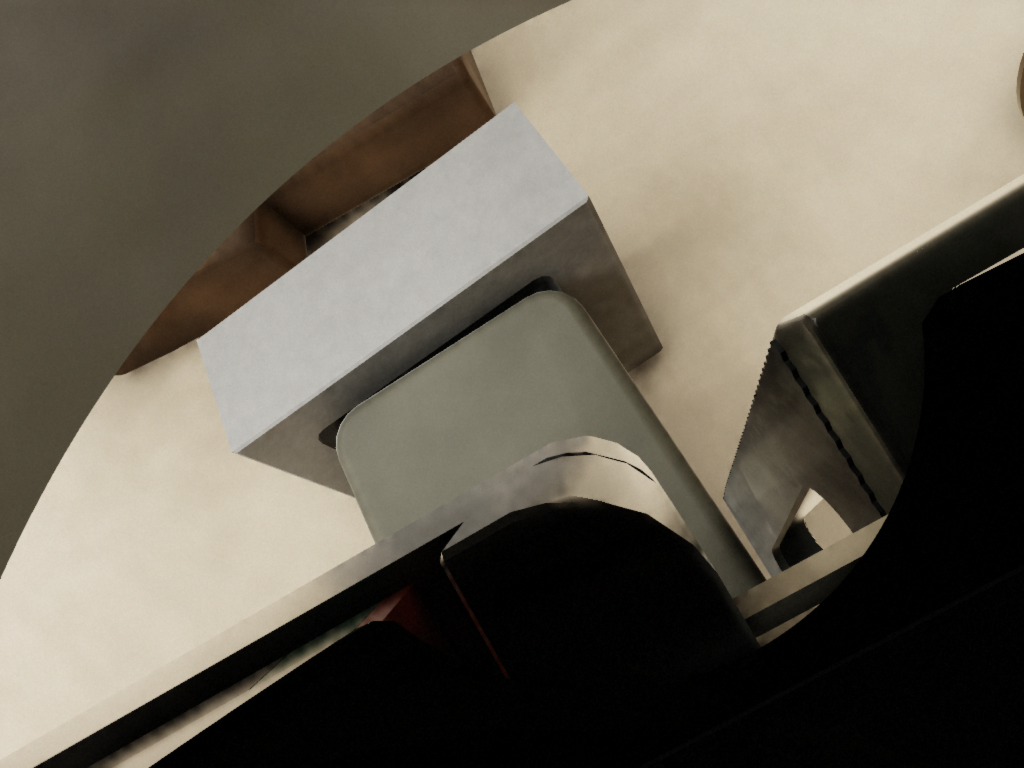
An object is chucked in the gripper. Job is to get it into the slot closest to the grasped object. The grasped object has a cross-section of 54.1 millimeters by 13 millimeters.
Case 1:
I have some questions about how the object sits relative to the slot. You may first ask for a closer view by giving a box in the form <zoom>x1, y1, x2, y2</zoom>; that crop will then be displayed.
<zoom>190, 80, 680, 570</zoom>
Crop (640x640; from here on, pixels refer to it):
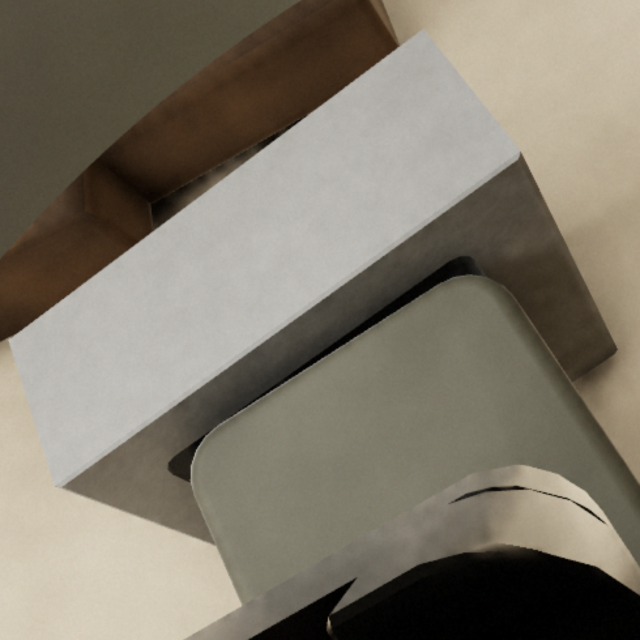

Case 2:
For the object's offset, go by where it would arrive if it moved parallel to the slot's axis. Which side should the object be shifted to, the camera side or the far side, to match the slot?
The far side, 7.1 mm.

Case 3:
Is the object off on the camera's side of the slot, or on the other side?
the camera's side

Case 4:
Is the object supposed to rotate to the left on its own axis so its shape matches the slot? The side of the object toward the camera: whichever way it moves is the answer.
yes

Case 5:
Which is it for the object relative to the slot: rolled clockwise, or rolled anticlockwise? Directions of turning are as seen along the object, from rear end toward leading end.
clockwise

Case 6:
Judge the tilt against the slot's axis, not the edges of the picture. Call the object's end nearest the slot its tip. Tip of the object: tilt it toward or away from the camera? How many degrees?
Away, 5.4°

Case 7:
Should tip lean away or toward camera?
away
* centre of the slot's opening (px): (333, 380)
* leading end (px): (338, 365)
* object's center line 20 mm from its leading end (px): (398, 475)
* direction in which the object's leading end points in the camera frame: [-0.46, -0.79, 0.41]
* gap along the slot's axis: 2.5 mm
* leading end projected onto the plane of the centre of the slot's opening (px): (331, 352)
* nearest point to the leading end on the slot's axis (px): (340, 392)
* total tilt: 5.4 deg
